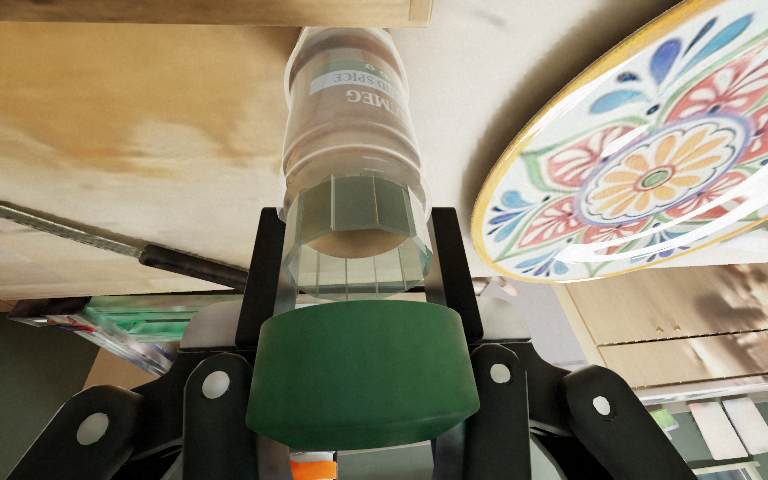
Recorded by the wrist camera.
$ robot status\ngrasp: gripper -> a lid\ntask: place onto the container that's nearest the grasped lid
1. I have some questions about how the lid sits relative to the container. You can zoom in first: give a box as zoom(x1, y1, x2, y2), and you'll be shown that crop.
zoom(170, 140, 480, 450)
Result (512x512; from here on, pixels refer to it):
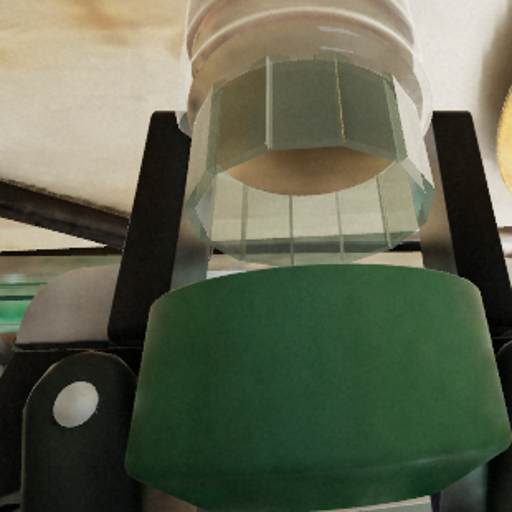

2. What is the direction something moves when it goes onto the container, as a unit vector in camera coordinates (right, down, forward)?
[-0.09, -0.81, 0.59]

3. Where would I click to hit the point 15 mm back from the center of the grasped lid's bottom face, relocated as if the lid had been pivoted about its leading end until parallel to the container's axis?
[327, 444]

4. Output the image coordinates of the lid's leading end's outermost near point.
[316, 262]

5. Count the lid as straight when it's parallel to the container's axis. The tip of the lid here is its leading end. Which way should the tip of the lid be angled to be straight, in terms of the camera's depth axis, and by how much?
Away from the camera, 8.4°

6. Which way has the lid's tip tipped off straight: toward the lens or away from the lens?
Toward the lens, by 8.4°.

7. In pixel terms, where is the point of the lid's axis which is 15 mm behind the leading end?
[323, 445]

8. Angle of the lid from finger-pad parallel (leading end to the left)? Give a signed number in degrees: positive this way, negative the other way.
+1.2

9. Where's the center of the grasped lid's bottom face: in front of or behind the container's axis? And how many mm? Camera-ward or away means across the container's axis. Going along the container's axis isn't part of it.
0.0 mm

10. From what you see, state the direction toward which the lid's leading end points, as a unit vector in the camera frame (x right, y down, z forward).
[-0.06, -0.88, 0.46]

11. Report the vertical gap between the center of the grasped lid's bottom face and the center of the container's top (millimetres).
13.6 mm

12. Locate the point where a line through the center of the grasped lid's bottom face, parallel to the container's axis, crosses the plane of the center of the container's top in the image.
[314, 215]

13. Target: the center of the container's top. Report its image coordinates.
[312, 215]
